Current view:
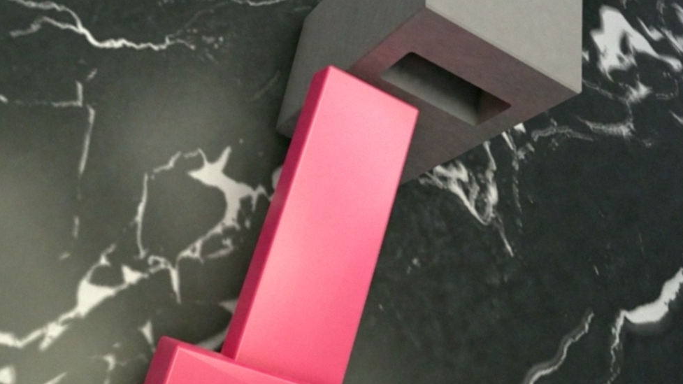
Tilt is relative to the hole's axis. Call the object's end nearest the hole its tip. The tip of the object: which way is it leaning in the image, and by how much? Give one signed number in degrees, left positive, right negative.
-7°
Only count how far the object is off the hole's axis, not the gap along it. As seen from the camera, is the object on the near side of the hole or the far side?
near
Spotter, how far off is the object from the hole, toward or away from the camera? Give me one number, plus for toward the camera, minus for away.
+2.3 mm
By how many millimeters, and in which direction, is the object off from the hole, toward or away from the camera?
2.3 mm toward the camera
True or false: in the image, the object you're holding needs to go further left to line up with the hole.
False
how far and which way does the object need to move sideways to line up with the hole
17.8 mm right
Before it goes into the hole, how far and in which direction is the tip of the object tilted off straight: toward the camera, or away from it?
12° toward the camera
